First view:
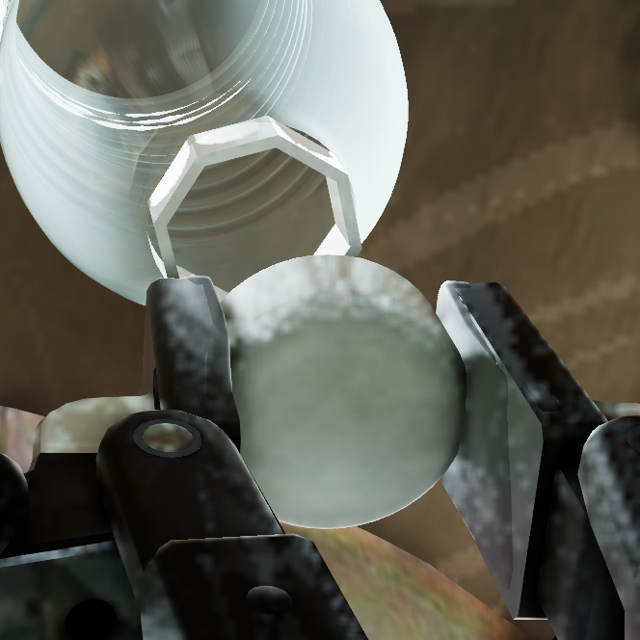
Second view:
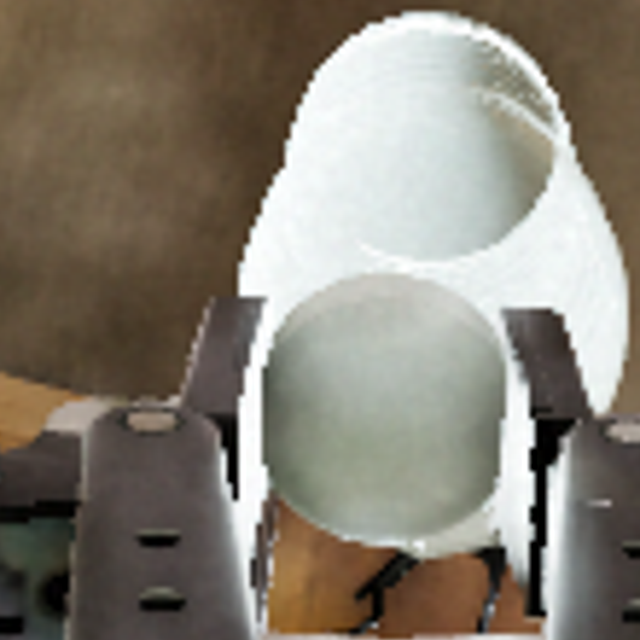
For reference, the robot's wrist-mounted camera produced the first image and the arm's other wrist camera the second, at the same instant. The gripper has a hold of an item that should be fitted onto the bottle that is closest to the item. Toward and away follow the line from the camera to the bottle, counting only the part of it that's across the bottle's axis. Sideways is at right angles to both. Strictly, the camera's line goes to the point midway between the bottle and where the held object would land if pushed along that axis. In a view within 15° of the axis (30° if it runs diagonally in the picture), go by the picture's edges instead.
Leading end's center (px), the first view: (318, 370)
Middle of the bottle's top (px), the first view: (258, 236)
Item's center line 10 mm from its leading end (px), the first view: (333, 412)
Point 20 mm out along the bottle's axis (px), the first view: (286, 302)
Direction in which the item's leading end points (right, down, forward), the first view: [0.02, -0.40, 0.91]
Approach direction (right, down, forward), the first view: [0.00, -0.38, 0.93]
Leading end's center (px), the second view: (386, 391)
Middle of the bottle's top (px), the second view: (438, 474)
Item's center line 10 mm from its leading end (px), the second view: (386, 423)
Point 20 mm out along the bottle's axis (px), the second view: (442, 551)
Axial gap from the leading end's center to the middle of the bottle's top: 7.1 mm
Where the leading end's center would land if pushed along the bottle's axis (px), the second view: (387, 369)
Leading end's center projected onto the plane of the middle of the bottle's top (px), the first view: (307, 345)

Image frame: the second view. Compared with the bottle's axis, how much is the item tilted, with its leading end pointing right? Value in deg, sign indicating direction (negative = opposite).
-0.8

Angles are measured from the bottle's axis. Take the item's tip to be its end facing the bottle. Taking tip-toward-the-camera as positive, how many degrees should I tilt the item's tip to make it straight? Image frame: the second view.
1.5 degrees

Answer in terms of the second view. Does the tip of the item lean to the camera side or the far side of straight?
It leans to the far side, by 1.5°.

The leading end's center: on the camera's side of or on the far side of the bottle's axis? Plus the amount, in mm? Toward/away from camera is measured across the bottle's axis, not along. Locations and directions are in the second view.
Camera's side, 14.3 mm

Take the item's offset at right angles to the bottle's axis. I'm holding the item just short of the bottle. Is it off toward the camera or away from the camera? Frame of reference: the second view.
It's off toward the camera.

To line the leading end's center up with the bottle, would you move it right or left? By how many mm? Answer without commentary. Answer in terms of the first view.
Left, 0.2 mm
